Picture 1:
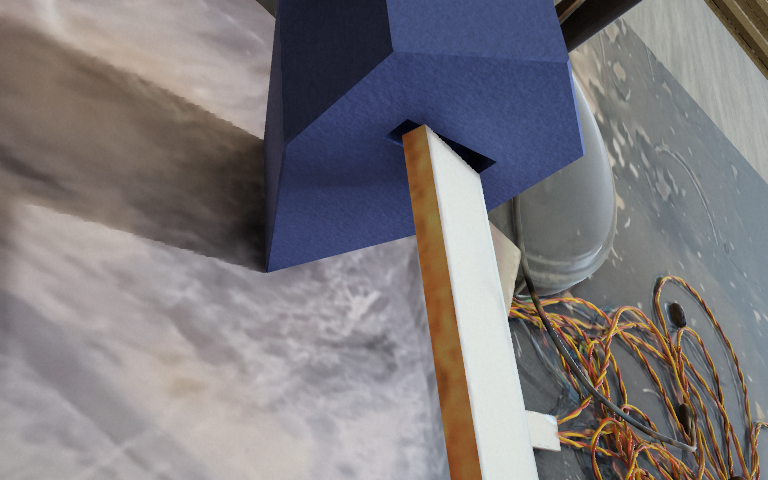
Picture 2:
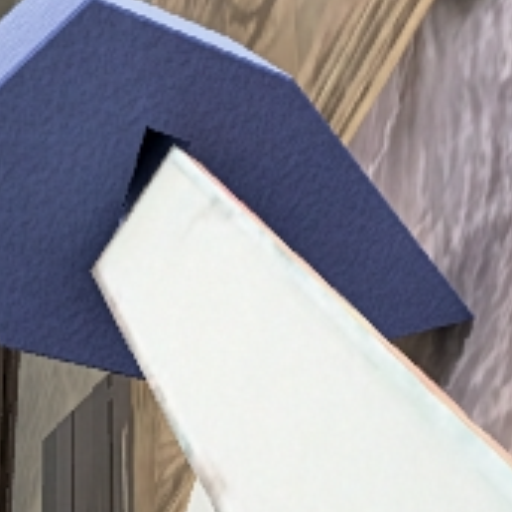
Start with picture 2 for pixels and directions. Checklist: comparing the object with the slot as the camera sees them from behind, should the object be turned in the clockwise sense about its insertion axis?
No
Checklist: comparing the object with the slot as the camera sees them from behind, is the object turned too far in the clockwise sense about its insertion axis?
Yes
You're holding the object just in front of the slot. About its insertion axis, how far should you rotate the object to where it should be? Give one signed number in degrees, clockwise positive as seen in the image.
-17°
